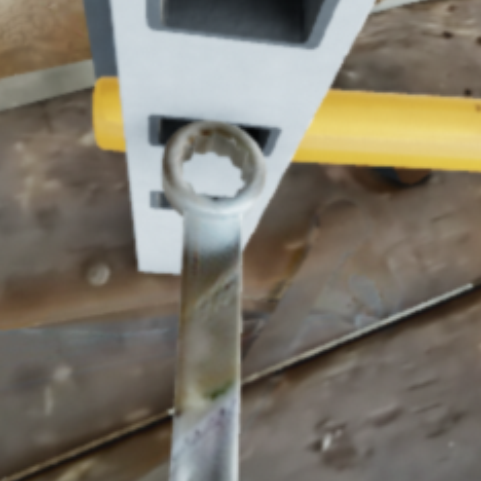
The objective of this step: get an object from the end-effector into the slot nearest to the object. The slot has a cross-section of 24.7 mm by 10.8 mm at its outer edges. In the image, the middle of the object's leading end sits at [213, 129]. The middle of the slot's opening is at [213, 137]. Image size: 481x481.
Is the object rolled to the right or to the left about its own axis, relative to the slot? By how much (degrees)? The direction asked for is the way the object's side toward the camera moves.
right, 1°
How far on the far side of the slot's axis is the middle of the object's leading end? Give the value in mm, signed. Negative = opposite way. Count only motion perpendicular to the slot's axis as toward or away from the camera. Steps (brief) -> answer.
Leading end at [213, 129], slot at [213, 137]
Gap along the axis ≈ 0.3 mm
Pushed straight in, it lands at [214, 128]
Its miss has a component of 8.9 px nearer to the camera
Scale that way ≈ 2.52 px/mm
Offset = 8.9 / 2.52 = 3.5 mm
Final answer: -3.5
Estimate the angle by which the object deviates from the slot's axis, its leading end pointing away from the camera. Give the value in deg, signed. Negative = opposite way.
1
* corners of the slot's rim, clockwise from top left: [158, 117], [271, 129], [261, 154], [158, 144]
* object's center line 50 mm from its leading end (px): [201, 355]
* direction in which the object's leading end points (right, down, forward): [0.05, -0.96, 0.28]
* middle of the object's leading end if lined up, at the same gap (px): [213, 138]
